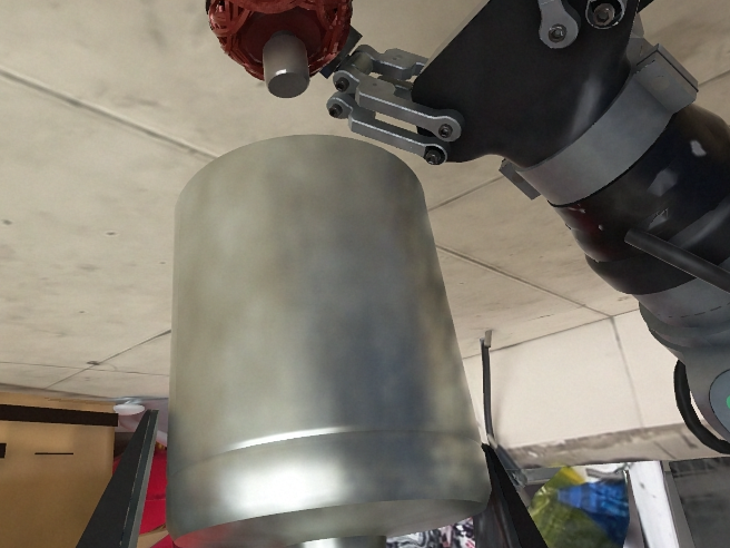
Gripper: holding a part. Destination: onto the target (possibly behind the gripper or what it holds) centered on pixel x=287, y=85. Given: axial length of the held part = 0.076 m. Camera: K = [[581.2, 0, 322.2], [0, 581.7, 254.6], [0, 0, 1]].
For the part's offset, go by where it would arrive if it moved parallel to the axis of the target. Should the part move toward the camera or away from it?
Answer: toward

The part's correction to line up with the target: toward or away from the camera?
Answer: Toward

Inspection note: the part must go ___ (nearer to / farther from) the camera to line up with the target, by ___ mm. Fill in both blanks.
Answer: Nearer to, 5.1 mm

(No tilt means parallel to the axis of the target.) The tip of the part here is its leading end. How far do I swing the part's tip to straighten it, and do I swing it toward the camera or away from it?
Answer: 8°, toward the camera
